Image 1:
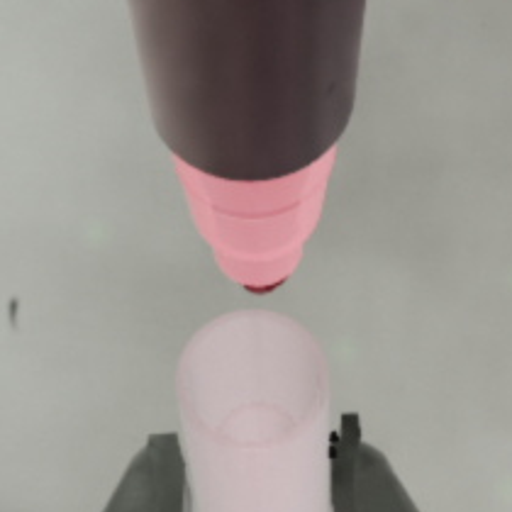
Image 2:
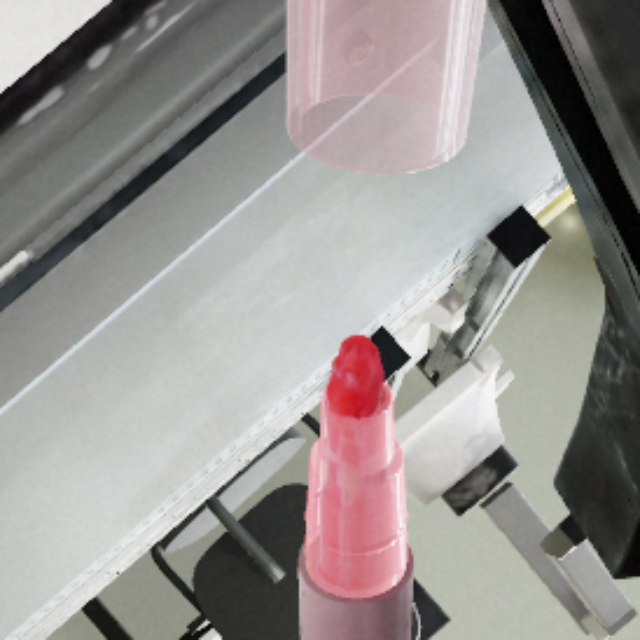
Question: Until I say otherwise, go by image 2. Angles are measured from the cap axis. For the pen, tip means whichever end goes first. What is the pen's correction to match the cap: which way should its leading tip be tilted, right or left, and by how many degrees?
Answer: Right, 3 degrees

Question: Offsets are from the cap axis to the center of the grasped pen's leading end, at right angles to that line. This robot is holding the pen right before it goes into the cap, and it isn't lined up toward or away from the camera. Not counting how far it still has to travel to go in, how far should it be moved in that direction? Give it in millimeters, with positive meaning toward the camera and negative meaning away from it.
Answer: -1.5 mm

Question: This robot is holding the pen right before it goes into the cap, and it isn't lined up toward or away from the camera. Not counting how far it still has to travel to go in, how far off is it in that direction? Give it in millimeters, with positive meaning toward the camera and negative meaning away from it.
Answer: +1.5 mm

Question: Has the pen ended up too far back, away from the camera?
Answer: No
